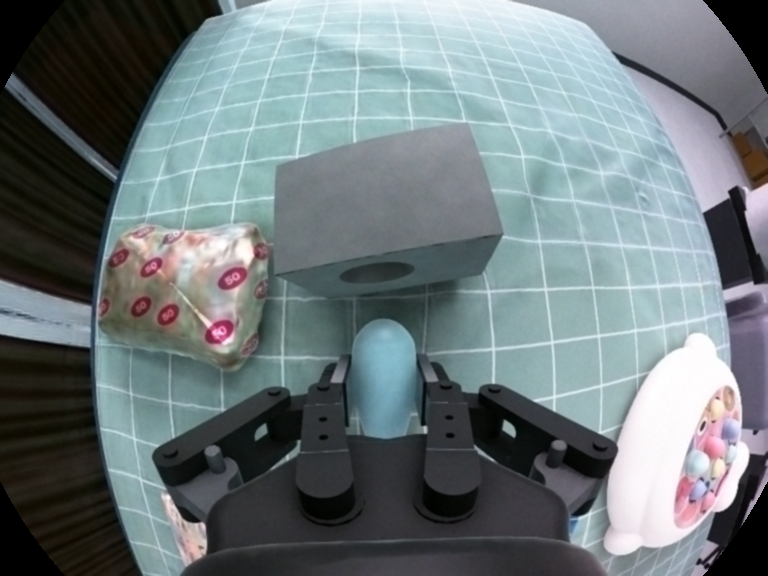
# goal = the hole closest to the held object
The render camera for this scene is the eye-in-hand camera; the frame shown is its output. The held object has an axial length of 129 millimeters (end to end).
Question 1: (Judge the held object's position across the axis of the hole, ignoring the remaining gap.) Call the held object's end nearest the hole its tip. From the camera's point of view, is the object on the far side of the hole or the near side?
The far side
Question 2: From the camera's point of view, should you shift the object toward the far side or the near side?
The near side
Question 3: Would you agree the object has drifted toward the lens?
No
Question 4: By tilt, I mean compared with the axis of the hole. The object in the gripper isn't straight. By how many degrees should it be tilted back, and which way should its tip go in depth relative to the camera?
2.8°, tip away from the camera
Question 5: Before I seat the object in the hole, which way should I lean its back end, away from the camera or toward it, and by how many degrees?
Toward the camera, by 2.8 degrees.
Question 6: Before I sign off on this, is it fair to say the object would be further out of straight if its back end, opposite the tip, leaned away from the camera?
Yes
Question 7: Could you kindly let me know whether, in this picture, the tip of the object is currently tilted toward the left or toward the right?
The tip is tilted toward the right.
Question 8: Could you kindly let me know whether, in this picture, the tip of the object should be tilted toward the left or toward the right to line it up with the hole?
The tip should be tilted toward the left.
